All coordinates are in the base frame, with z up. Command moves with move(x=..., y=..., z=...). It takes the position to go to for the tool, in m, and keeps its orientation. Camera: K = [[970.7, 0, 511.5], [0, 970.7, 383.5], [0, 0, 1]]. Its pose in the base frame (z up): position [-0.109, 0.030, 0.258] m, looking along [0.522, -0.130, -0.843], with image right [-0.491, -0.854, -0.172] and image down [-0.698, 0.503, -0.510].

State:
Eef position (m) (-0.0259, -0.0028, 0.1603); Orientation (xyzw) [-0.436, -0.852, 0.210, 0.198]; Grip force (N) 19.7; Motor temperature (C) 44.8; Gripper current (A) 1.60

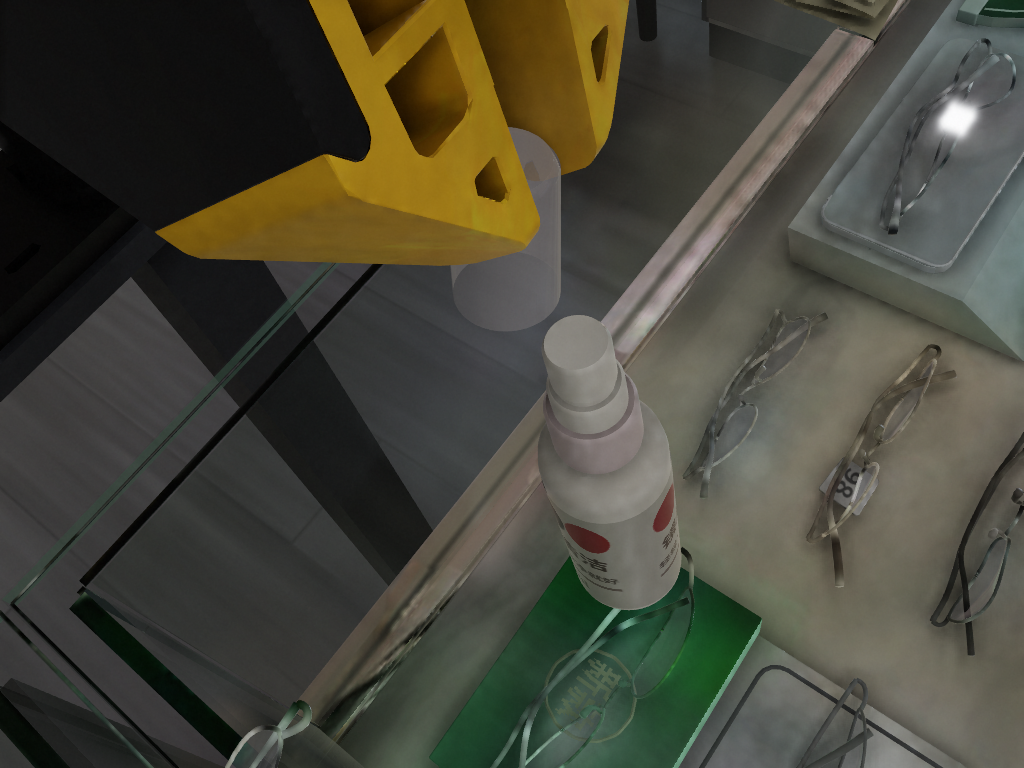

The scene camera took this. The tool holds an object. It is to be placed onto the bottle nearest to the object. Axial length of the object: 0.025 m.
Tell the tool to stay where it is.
move(x=-0.0259, y=-0.0028, z=0.1603)
